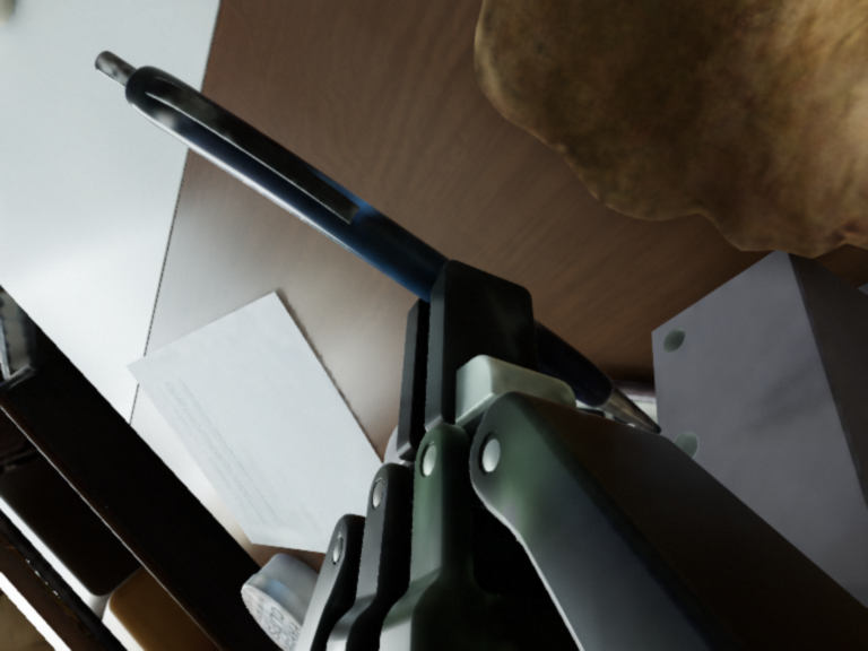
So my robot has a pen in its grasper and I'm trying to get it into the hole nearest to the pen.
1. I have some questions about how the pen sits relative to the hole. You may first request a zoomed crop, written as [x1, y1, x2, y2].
[510, 300, 740, 530]
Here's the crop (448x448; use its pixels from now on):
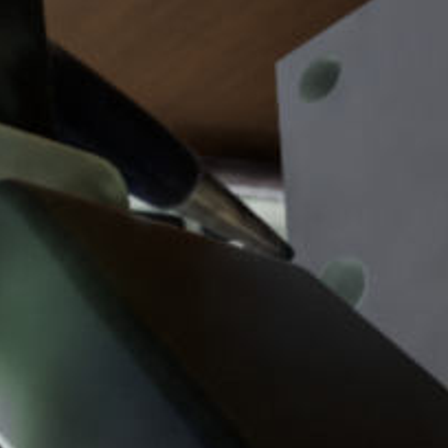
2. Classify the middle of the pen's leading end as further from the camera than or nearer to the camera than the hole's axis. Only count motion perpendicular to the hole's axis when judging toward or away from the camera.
nearer
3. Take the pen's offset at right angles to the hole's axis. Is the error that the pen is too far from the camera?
No
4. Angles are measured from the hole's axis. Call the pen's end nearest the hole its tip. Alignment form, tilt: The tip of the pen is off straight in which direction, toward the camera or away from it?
The tip is off straight by 5° toward the camera.
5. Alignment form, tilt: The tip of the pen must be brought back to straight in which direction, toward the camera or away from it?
The tip must be brought back 5° away from the camera.
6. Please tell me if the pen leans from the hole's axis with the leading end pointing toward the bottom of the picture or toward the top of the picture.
down
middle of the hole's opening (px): (339, 287)
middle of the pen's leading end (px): (291, 257)
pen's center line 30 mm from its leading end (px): (96, 126)
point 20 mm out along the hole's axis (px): (214, 223)
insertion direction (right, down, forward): [0.87, 0.44, 0.24]
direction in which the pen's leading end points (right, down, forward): [0.83, 0.54, 0.15]
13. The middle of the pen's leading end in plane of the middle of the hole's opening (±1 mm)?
no
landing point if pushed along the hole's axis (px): (351, 288)
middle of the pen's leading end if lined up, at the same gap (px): (280, 257)
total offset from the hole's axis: 1.9 mm
